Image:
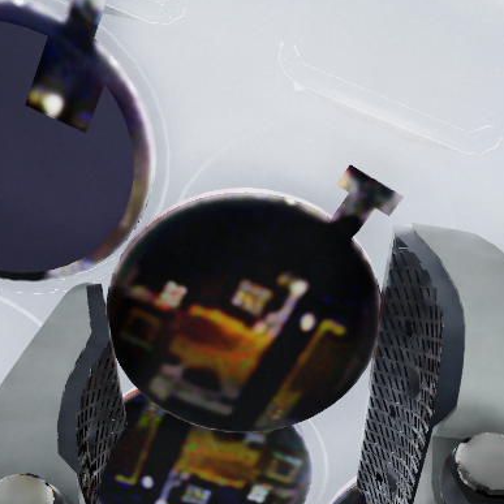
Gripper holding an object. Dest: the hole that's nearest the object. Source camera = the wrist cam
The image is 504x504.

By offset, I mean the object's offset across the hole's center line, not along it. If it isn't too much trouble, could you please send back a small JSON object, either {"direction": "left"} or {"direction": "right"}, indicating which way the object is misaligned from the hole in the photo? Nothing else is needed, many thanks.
{"direction": "left"}
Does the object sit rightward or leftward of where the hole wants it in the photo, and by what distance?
Leftward, 12 mm
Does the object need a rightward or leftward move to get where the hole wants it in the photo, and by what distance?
Rightward, 12 mm
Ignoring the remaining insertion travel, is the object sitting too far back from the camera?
Yes.
